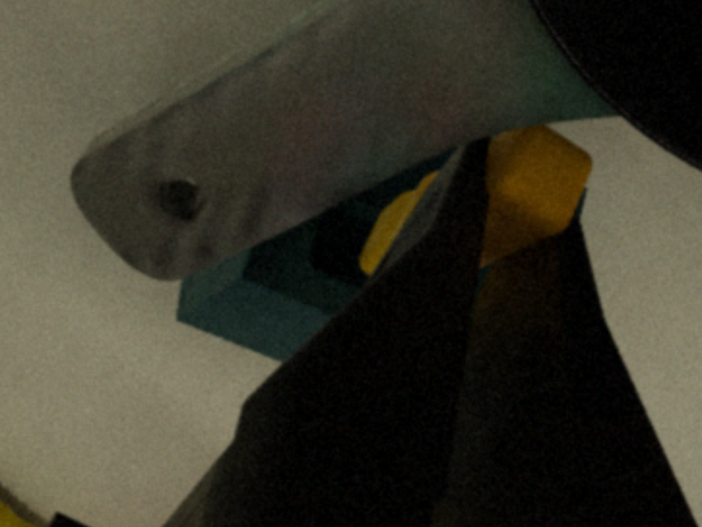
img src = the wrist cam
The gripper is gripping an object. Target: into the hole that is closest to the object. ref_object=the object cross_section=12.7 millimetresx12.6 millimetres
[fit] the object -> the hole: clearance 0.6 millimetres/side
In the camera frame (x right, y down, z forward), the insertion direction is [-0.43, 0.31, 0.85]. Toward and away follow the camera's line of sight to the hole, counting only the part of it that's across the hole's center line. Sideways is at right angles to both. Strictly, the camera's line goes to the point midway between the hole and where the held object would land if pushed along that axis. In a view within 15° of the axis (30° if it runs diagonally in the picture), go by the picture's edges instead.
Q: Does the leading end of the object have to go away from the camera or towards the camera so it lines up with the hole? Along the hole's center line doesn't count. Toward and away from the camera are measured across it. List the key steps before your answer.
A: Leading end at (393, 254), hole at (357, 242)
Gap along the axis ≈ 2.0 mm
Pushed straight in, it lands at (388, 257)
Its miss has a component of 19.9 px away from the camera
Scale that way ≈ 5.61 px/mm
Offset = 19.9 / 5.61 = 3.5 mm
Answer: Towards
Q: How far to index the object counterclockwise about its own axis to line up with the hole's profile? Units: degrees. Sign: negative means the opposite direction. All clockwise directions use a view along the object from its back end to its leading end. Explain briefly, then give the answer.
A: Across its leading end, its midline runs from (365, 238) to (419, 271)
Matched to the hole, that would run from (364, 242) to (421, 267)
So it's rolled about 8° clockwise
Answer: 8
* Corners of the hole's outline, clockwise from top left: (331, 187), (406, 220), (382, 297), (305, 265)
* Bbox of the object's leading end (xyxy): [351, 209, 433, 301]
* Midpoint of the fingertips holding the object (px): (503, 185)
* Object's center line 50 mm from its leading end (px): (540, 175)
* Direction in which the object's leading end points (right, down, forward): [-0.43, 0.30, 0.85]
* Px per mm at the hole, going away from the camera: 5.6
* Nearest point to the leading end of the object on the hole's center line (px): (361, 239)
